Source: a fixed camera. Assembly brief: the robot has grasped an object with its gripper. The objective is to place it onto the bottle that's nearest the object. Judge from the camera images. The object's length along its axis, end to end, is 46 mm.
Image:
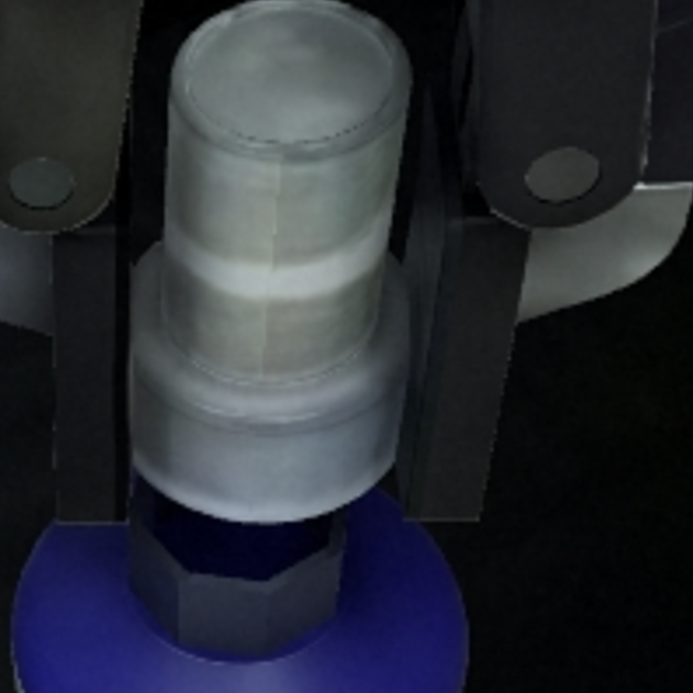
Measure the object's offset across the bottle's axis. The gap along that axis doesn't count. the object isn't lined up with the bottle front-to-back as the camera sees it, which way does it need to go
forward, toward the camera
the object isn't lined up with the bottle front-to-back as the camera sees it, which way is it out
back, away from the camera
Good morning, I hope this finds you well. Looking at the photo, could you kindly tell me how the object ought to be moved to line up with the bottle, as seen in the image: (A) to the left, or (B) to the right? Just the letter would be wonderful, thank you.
A
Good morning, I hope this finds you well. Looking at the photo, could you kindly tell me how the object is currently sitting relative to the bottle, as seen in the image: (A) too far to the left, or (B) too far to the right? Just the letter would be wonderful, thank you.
B
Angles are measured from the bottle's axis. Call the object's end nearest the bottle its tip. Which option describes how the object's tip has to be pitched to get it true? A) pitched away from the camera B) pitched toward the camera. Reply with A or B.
B
